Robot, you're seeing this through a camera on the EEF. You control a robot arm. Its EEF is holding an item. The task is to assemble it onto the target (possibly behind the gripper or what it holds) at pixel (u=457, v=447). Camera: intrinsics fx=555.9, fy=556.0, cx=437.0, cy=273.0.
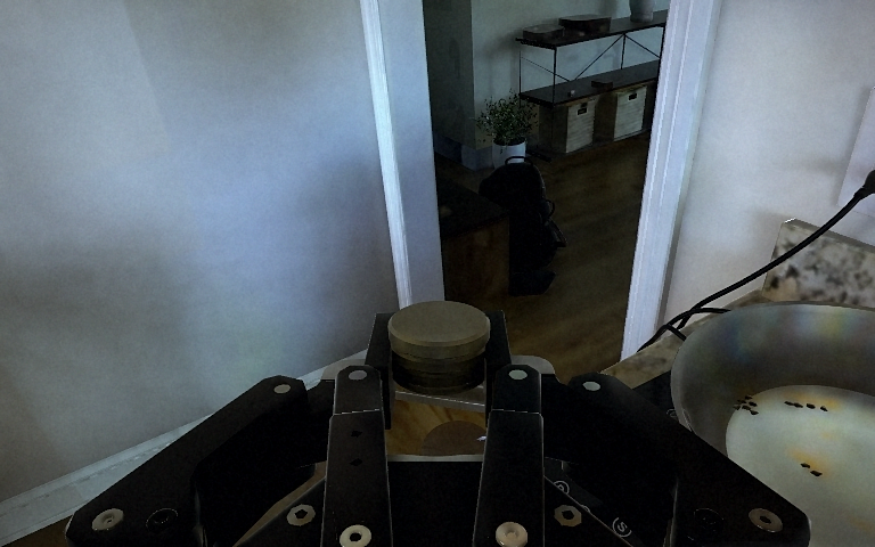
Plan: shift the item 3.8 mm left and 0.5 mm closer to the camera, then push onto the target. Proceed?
No. That move goes the wrong way. Tilt the item's back end 4° left and 11° closer to the camera, pivoting on its leading end. Move the item 3.8 mm right and 0.5 mm closer to the camera. Then slide it straight on.
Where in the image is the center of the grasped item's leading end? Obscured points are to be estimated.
[439, 368]
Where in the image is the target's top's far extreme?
[455, 420]
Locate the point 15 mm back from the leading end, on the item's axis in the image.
[439, 325]
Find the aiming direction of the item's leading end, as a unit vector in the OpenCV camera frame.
[0.01, 0.94, 0.35]
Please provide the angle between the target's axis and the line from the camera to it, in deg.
41°
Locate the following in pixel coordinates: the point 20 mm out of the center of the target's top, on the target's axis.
[454, 405]
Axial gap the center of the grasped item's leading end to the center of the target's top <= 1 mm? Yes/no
No
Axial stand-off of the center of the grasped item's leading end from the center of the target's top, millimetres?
36.1 mm
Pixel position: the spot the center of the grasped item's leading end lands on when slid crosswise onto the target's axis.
[451, 368]
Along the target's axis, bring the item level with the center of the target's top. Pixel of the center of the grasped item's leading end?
[446, 447]
